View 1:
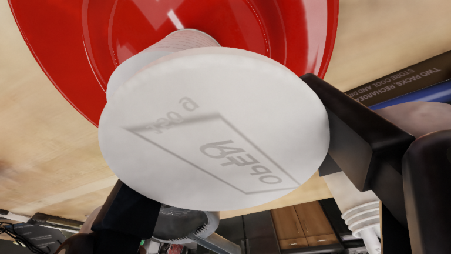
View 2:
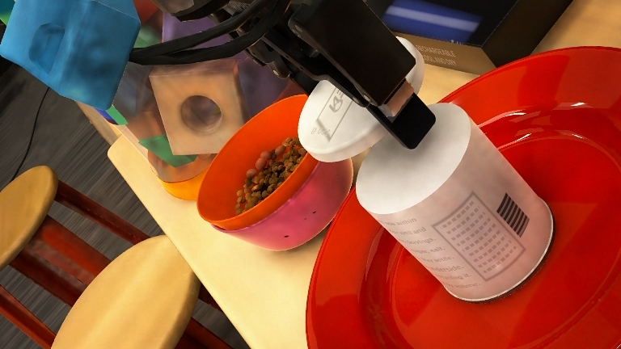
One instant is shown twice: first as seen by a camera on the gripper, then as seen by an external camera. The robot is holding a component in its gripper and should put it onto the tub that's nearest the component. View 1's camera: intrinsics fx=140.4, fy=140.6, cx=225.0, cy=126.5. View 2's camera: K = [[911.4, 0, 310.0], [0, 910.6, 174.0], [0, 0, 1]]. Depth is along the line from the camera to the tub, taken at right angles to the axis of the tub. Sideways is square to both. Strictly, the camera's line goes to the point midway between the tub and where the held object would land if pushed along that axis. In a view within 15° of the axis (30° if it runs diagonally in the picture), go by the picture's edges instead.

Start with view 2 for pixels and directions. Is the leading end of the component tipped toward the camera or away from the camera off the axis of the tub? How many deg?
Away, 1°

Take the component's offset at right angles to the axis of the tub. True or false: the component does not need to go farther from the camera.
True

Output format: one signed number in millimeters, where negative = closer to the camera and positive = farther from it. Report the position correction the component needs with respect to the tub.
-24.6
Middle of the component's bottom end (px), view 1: [218, 152]
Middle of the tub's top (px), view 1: [177, 119]
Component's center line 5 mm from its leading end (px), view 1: [218, 161]
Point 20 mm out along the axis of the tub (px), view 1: [168, 144]
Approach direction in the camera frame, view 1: [-0.05, -0.64, 0.77]
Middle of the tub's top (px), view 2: [411, 156]
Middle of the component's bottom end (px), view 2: [363, 102]
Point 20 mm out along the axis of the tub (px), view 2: [388, 133]
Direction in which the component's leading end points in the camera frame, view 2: [0.64, 0.58, 0.50]
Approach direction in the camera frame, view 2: [0.63, 0.60, 0.50]
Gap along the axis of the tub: 29.5 mm
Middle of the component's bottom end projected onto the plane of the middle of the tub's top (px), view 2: [396, 136]
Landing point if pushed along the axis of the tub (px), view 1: [218, 113]

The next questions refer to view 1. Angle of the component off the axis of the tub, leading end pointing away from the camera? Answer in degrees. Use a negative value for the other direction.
0
